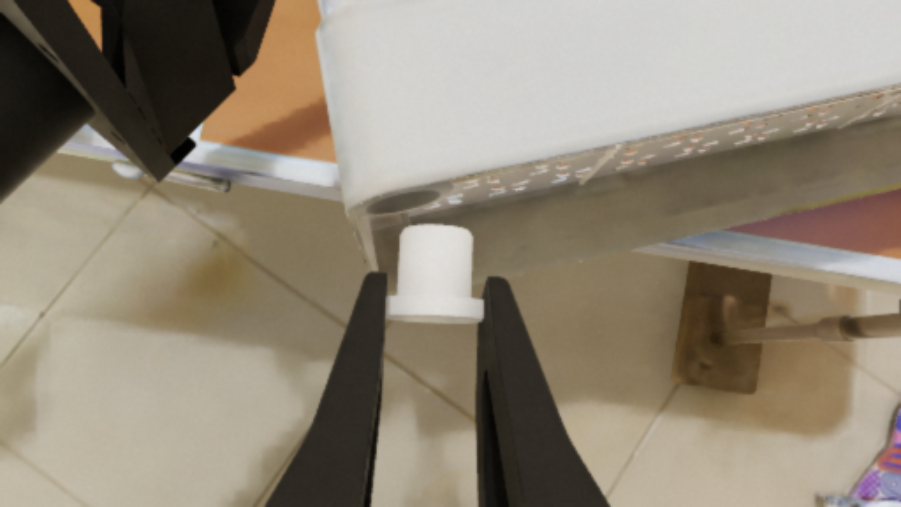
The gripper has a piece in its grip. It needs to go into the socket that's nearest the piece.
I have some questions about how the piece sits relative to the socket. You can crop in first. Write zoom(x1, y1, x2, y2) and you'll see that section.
zoom(350, 170, 550, 370)
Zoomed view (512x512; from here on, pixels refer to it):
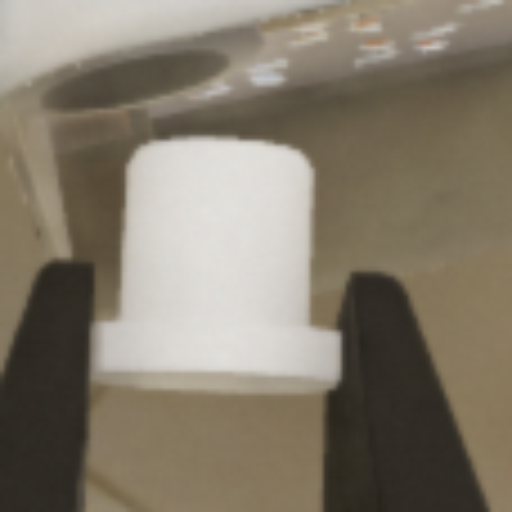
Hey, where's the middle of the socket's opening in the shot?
[135, 80]
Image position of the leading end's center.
[220, 154]
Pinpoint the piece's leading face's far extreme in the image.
[222, 171]
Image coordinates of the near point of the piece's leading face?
[219, 136]
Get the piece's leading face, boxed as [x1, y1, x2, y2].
[128, 136, 312, 171]
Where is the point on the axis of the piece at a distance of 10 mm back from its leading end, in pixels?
[215, 297]
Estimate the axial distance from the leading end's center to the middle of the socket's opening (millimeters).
6
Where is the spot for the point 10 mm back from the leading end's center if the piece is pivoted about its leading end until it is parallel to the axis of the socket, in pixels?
[252, 294]
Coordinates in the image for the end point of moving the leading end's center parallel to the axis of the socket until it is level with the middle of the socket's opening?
[200, 65]
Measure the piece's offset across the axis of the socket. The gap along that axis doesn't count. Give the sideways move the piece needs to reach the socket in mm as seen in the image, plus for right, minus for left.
-5 mm
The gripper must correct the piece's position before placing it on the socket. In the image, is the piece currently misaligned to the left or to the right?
To the right
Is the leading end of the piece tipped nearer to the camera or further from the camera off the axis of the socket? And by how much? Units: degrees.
1.3° further
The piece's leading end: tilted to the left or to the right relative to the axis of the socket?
Right
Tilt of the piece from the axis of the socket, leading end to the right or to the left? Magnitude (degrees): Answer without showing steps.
14.9° right
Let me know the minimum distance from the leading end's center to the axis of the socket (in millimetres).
5
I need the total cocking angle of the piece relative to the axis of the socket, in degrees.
14.9
